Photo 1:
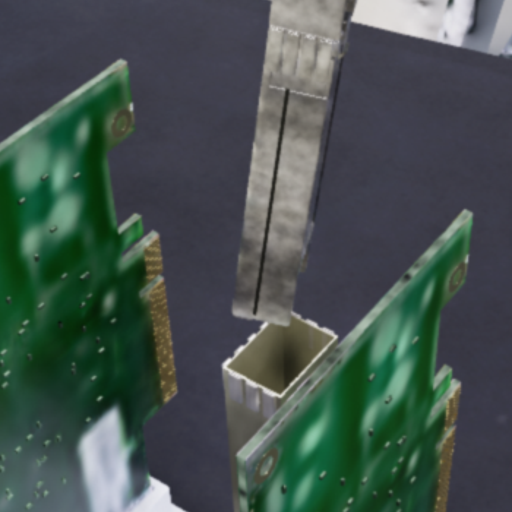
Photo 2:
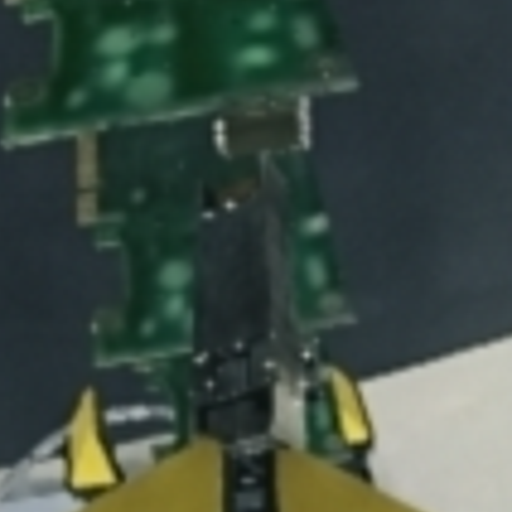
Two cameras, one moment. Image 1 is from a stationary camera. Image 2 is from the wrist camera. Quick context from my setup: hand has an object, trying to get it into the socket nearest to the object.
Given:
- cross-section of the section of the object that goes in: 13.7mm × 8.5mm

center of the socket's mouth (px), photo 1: (281,352)
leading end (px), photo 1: (269,294)
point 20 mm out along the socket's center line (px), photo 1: (278,250)
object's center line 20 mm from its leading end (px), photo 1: (285,186)
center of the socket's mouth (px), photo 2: (262,133)
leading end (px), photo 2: (242,178)
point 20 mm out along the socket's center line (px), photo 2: (281,218)
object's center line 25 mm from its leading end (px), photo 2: (243,286)
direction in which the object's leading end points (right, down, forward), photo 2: [-0.04, -0.64, 0.77]
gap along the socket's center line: 4.8 mm
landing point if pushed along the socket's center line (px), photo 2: (238,159)
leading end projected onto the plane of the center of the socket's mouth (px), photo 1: (270,317)
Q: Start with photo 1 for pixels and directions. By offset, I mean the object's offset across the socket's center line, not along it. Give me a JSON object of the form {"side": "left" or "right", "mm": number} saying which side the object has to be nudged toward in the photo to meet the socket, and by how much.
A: {"side": "right", "mm": 1.5}
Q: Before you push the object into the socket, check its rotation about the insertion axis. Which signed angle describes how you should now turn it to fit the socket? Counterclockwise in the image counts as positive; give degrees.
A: -23.8°
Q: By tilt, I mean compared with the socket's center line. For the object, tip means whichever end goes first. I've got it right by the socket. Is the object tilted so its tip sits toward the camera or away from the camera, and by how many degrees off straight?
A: Tip toward the camera, 2.4°
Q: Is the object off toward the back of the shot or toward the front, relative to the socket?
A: Toward the back
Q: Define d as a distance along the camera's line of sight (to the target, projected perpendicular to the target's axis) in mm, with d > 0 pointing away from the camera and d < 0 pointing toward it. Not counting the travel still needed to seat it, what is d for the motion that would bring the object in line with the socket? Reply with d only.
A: -7.1
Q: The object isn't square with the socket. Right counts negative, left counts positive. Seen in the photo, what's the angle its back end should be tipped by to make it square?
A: 8.2°
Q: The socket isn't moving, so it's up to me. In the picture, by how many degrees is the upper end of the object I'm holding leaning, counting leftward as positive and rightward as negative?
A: -8.2°
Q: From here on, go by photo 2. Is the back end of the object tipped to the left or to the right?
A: left
